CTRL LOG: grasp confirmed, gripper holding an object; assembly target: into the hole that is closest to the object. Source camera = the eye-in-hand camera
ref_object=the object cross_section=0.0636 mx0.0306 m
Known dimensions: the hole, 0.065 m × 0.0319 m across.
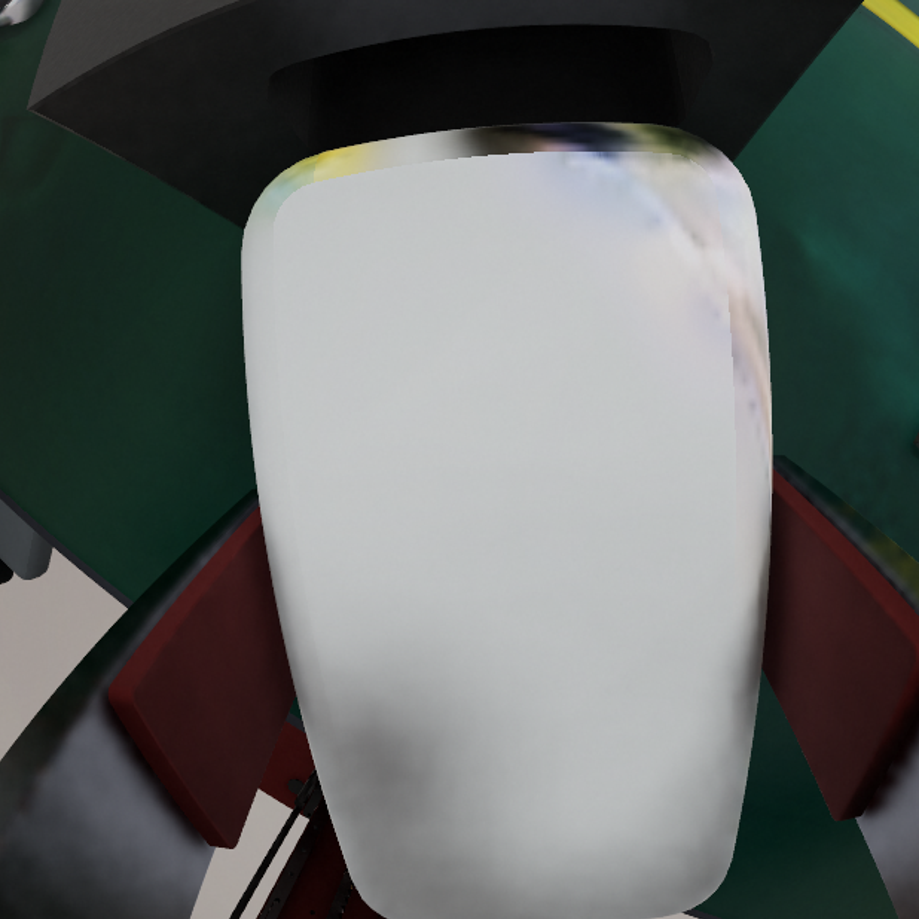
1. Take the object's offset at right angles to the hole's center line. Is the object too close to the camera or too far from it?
Too close
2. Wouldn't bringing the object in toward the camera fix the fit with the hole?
No
